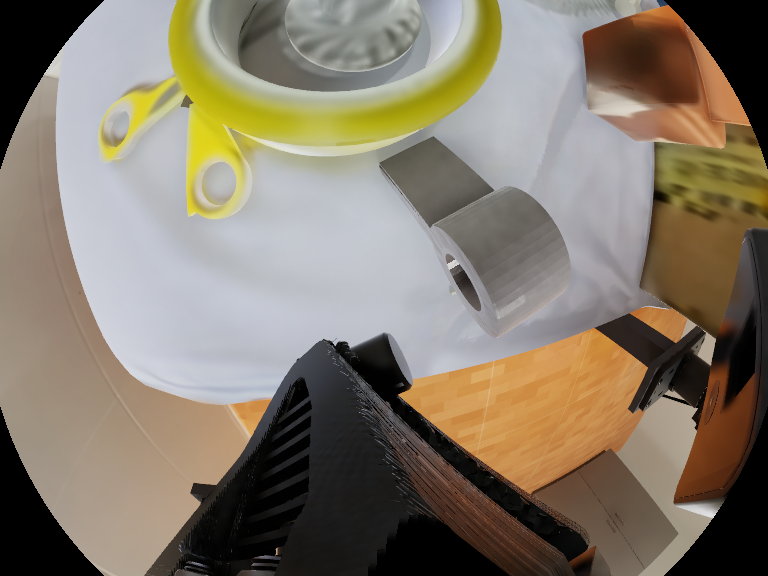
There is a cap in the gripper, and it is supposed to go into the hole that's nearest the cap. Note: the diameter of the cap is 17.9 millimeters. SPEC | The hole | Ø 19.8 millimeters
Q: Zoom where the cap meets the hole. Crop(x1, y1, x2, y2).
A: crop(340, 230, 560, 450)
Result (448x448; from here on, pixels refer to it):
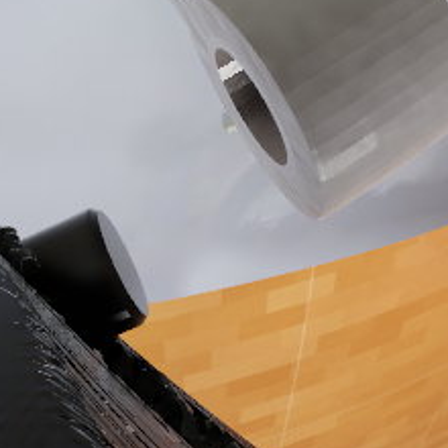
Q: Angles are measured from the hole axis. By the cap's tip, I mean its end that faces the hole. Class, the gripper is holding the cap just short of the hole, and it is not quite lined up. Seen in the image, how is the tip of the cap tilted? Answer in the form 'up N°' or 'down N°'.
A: down 4°
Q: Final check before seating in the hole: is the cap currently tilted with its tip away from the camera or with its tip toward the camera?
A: It is tilted with its tip 3° toward the camera.
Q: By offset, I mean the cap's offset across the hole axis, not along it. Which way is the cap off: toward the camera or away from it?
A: Toward the camera, 3.9 mm.
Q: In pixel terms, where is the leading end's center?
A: [124, 262]
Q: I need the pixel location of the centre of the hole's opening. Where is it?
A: [250, 107]
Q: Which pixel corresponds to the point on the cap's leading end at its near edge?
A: [115, 272]
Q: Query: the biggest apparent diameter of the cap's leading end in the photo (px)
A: 129 px
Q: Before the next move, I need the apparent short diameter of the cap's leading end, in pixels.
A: 21 px
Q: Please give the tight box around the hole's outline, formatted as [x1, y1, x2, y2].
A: [214, 48, 287, 166]
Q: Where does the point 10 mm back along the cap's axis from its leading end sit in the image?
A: [60, 290]
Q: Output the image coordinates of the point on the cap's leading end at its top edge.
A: [96, 203]
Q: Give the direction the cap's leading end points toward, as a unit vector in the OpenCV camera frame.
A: [0.89, -0.44, -0.10]
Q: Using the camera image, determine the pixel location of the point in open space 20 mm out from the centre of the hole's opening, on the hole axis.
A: [132, 176]
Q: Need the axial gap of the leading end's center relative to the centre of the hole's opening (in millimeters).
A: 26.8 mm
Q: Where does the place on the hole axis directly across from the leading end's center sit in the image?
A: [92, 199]
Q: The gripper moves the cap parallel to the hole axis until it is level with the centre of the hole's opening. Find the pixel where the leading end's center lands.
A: [290, 164]
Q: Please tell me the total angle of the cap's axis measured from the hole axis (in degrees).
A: 5 deg
